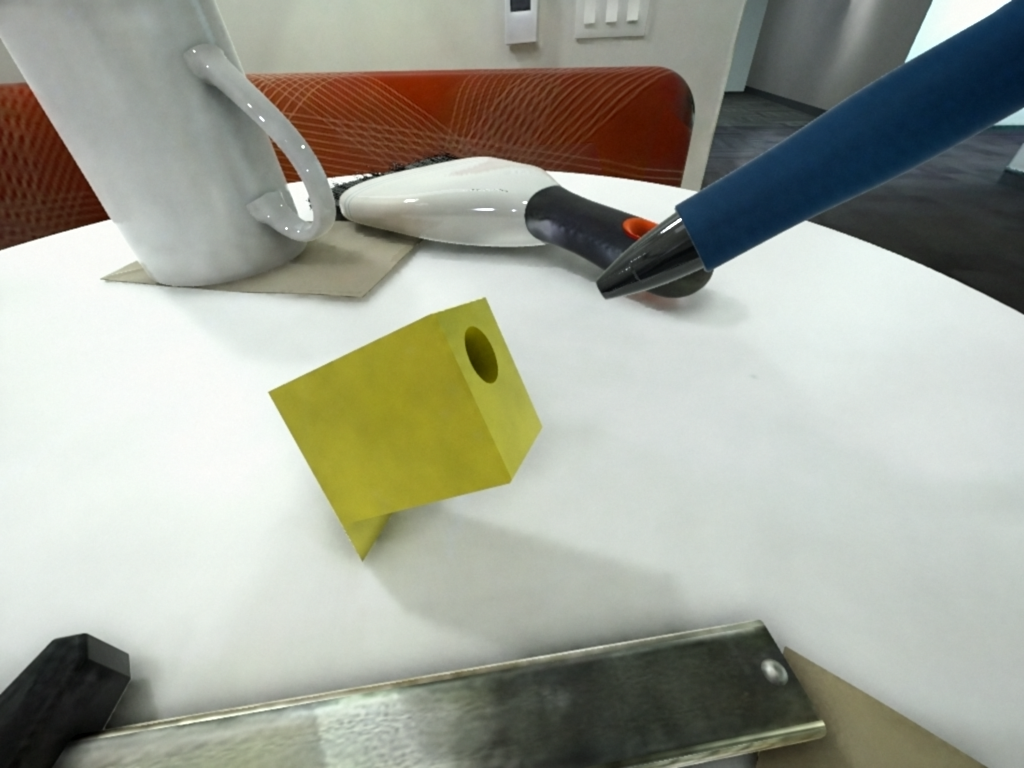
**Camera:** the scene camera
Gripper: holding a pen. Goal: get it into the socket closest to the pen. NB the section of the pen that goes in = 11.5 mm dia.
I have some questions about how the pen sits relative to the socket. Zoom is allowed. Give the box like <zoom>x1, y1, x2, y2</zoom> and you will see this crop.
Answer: <zoom>414, 0, 1024, 610</zoom>
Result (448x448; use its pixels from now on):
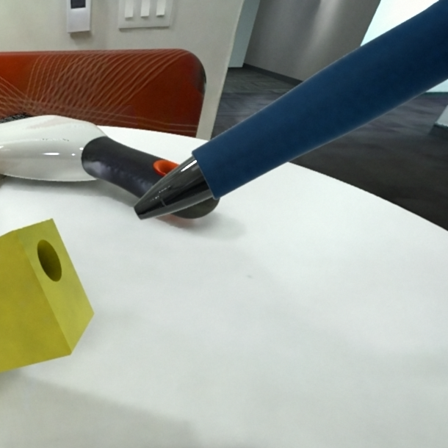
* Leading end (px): [137, 213]
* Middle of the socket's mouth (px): [50, 260]
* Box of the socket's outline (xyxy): [37, 239, 61, 281]
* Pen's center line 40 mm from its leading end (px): [343, 97]
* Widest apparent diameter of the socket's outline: 45 px
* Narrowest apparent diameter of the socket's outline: 19 px
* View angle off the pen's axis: 80°
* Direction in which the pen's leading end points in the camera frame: [-0.80, 0.40, 0.45]
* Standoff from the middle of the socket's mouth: 26 mm
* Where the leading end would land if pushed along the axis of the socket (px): [44, 252]
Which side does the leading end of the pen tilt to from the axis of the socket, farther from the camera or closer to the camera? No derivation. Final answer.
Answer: Farther
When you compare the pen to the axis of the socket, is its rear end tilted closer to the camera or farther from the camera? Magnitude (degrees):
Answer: Closer, 3°
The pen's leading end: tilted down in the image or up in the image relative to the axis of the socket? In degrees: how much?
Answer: Down, 7°
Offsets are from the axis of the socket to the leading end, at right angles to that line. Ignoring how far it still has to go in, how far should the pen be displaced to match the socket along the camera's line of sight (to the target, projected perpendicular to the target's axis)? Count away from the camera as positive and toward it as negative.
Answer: +1 mm
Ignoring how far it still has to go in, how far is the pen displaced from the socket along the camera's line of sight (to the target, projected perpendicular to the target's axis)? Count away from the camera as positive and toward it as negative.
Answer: -1 mm
